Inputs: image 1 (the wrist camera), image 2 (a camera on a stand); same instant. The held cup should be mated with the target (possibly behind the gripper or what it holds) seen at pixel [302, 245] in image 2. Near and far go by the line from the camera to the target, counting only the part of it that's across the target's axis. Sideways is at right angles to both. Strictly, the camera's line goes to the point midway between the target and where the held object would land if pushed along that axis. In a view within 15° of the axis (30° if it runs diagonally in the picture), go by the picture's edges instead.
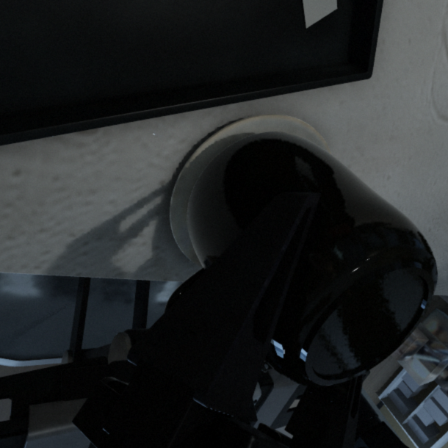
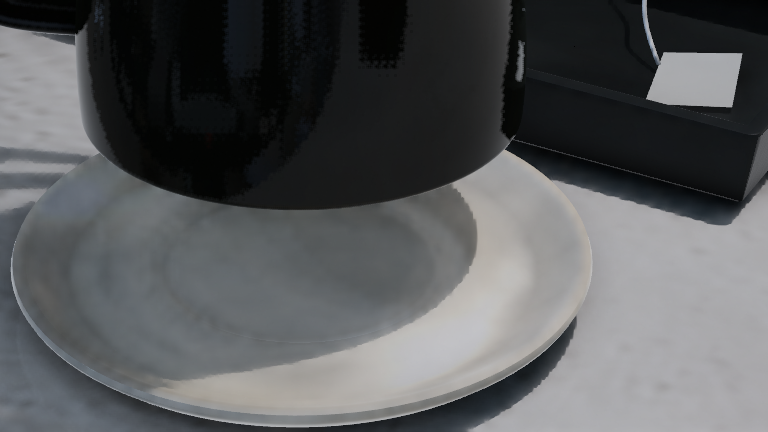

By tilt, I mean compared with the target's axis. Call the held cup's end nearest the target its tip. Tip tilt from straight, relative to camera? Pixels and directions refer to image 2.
3° toward the camera.
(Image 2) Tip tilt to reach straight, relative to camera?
3° away from the camera.
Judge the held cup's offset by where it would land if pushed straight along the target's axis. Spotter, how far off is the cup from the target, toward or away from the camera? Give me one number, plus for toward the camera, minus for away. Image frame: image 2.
-16 mm
